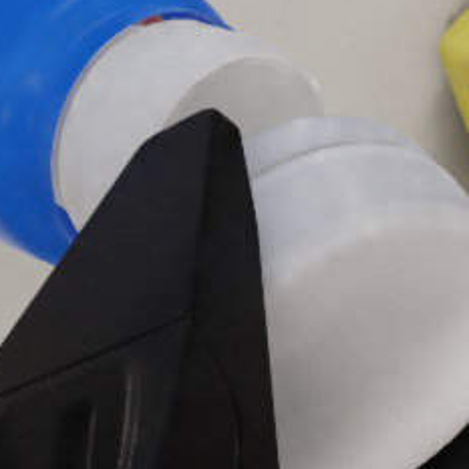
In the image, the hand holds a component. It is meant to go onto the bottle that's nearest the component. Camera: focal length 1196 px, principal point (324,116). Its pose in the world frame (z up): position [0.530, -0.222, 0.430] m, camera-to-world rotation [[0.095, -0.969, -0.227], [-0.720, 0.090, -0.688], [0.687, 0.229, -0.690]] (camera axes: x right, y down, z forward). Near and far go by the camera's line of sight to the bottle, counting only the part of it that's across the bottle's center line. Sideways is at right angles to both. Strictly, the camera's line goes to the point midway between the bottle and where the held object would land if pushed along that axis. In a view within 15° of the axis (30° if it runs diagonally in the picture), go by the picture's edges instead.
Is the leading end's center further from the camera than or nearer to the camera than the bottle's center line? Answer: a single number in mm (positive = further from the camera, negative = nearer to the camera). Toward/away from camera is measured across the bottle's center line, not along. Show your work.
Leading end at (288,264), bottle at (243,174)
Gap along the axis ≈ 15.9 mm
Pushed straight on, it lands at (204,224)
Its miss has a component of 15.1 px nearer to the camera
Scale that way ≈ 5.72 px/mm
Offset = 15.1 / 5.72 = 2.6 mm
=> -2.6

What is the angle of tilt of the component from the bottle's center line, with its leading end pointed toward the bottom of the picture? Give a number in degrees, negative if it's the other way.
-19

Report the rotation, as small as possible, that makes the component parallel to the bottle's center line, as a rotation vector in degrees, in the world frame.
[14, 14, 0]

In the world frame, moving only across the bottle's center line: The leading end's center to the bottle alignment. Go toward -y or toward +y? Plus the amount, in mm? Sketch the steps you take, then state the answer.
Move toward the bottom of the picture ≈ -7.8 mm, along [-0.90, 0.44, 0.00]
Move further from the camera ≈ 2.6 mm, along [-0.44, -0.90, 0.00]
y: -7.8 × 0.44 + 2.6 × -0.9 = -5.8 mm
=> 5.8 mm -y

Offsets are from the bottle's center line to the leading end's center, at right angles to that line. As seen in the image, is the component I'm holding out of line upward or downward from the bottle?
downward

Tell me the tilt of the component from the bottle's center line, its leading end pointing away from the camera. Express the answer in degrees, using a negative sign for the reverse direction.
7

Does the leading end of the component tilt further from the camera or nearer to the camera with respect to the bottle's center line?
further

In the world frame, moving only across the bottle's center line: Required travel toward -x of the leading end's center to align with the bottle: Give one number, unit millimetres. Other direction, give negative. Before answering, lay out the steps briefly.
Move toward the bottom of the picture ≈ -7.8 mm, along [-0.90, 0.44, 0.00]
Move further from the camera ≈ 2.6 mm, along [-0.44, -0.90, 0.00]
x: -7.8 × -0.9 + 2.6 × -0.44 = 5.9 mm
=> -5.9

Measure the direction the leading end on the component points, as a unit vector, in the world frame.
[0.24, -0.25, -0.94]
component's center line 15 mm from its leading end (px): (347,342)
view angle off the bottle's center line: 44°
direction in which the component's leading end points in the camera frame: [-0.44, -0.47, 0.76]
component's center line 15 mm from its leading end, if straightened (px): (381,307)
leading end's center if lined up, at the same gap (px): (328,209)
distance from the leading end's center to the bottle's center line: 8.2 mm
